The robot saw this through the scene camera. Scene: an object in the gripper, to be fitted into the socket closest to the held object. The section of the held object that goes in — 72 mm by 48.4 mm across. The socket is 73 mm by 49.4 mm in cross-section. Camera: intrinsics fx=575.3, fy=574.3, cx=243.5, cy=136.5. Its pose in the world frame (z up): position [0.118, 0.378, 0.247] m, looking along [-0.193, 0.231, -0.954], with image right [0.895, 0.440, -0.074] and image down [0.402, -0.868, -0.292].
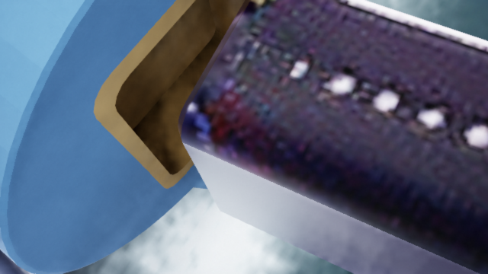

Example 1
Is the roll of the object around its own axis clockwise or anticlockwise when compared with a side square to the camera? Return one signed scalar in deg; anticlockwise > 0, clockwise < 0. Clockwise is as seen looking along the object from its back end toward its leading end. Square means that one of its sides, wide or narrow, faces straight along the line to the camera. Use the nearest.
-20.9
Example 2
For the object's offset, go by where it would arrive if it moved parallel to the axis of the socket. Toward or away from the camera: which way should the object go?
Toward the camera
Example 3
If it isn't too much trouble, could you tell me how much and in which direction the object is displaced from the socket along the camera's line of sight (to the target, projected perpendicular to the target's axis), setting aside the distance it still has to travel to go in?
10.0 mm away from the camera
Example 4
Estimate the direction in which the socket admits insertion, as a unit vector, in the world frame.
[-0.98, 0.21, 0.00]
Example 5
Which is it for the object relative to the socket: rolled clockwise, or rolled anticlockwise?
clockwise
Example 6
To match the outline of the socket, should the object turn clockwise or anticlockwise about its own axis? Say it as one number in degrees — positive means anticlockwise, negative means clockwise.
3.8
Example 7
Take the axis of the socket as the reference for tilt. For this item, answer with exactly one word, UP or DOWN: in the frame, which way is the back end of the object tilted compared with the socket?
UP
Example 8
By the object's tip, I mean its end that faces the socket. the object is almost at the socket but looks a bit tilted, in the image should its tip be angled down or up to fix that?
its tip should be angled up.
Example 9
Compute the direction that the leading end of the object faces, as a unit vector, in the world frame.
[-1.00, 0.00, -0.08]
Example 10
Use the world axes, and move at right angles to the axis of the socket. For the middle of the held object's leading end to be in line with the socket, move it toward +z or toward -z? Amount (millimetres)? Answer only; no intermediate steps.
+z, 10.0 mm
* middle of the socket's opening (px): [207, 79]
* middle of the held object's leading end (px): [237, 106]
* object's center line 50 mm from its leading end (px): [404, 175]
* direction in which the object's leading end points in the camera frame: [-0.89, -0.38, 0.27]
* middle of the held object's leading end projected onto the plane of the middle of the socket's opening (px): [214, 89]
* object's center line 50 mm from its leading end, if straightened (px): [383, 212]
